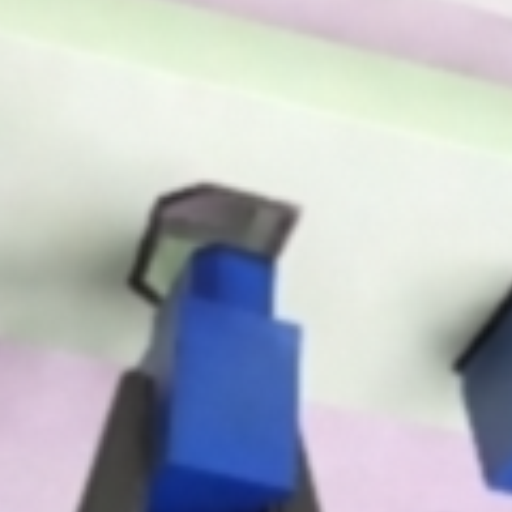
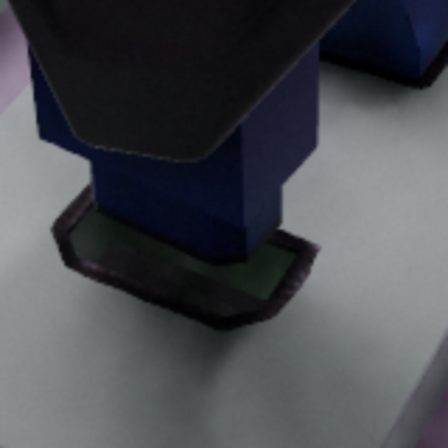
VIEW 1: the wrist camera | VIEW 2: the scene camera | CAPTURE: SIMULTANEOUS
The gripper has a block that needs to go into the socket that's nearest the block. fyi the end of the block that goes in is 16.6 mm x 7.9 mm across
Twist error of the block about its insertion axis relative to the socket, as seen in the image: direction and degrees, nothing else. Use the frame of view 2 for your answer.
clockwise 5.6°
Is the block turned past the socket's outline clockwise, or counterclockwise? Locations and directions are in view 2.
clockwise
